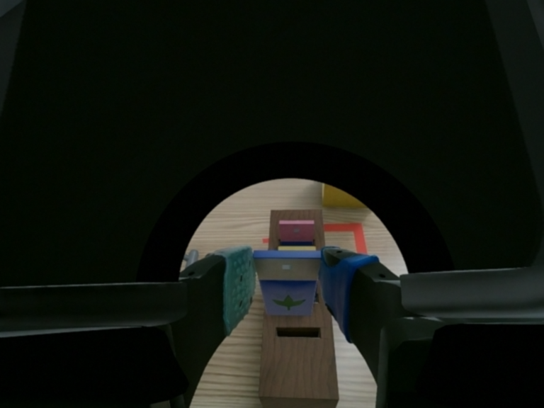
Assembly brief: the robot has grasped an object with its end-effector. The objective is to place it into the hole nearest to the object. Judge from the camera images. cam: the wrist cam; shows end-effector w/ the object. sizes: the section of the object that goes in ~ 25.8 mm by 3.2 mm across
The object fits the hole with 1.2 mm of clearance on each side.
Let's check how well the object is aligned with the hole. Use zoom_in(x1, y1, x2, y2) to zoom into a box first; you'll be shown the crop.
zoom_in(190, 180, 370, 360)
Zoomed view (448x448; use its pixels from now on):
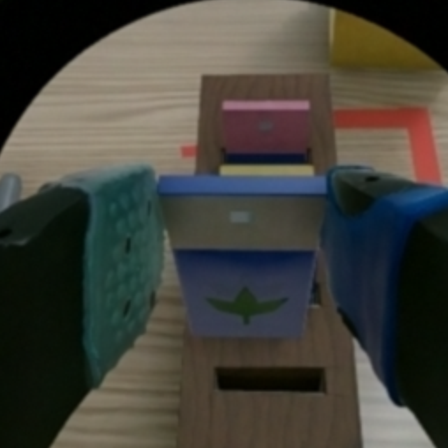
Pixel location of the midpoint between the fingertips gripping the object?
(243, 181)
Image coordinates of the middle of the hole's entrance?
(268, 379)
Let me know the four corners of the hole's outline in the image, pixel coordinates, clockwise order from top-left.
(213, 366), (323, 368), (325, 393), (212, 391)
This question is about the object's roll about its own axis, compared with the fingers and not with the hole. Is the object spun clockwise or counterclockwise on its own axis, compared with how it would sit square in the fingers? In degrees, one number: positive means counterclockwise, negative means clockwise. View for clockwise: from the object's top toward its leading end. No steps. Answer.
-0.9
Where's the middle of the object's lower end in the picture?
(247, 330)
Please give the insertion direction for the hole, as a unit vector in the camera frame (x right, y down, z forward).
[0.06, 0.69, 0.72]
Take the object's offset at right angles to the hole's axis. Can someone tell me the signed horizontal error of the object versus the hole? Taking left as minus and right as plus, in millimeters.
-5.0 mm
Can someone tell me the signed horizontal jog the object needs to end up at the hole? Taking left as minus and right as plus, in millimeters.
+5.0 mm
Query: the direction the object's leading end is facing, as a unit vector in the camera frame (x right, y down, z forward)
[0.05, 0.58, 0.81]
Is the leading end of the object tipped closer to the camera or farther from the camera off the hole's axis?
Farther
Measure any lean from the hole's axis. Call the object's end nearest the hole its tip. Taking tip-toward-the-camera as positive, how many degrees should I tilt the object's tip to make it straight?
8.3 degrees
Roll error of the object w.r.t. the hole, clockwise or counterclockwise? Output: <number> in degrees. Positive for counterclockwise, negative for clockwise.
+0.3
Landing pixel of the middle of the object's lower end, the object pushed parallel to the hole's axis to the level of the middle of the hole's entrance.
(249, 381)
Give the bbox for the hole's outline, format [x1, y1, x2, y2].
[212, 366, 325, 393]
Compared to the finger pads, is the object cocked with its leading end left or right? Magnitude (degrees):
Left, 1.0 degrees
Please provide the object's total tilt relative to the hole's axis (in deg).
8.3 degrees
